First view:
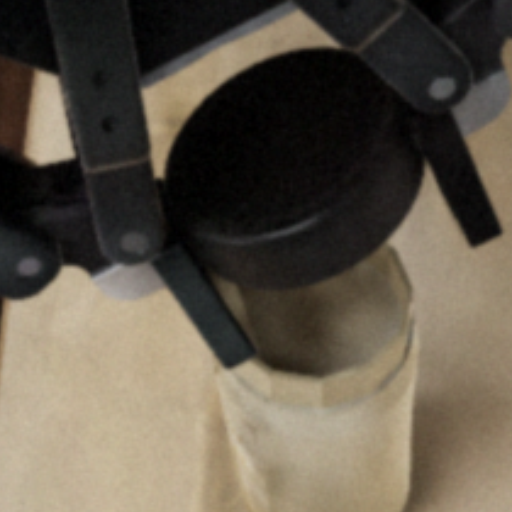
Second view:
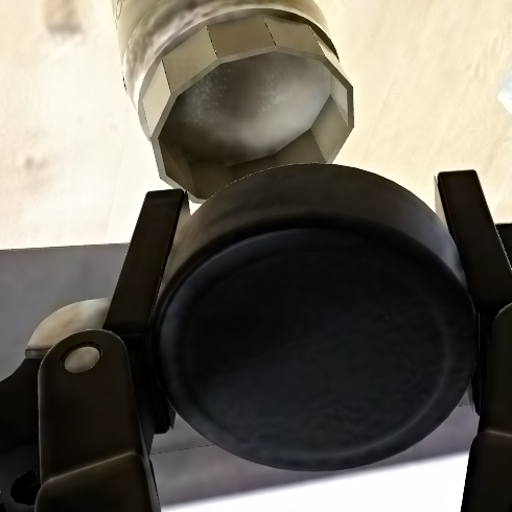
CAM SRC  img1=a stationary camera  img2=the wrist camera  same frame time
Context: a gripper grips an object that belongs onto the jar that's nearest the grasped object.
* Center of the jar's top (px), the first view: (314, 296)
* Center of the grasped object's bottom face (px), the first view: (307, 192)
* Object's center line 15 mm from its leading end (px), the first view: (277, 139)
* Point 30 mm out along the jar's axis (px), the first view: (311, 219)
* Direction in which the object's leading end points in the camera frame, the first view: [0.38, 0.55, 0.74]
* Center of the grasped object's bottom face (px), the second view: (314, 287)
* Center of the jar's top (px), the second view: (256, 132)
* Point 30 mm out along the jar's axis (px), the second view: (300, 246)
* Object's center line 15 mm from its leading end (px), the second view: (314, 356)
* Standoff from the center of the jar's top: 39.1 mm
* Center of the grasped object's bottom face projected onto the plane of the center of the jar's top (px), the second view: (254, 131)
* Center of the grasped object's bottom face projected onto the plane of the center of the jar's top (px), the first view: (311, 295)
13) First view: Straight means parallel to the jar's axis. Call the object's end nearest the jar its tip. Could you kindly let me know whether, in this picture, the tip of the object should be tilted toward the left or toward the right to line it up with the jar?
The tip should be tilted toward the left.
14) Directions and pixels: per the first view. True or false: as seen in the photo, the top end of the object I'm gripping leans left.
True
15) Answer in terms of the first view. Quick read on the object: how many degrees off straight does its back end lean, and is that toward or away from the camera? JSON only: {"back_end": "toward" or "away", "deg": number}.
{"back_end": "away", "deg": 10}
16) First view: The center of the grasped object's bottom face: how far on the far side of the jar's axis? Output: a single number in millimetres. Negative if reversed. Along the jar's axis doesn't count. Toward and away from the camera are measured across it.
0.4
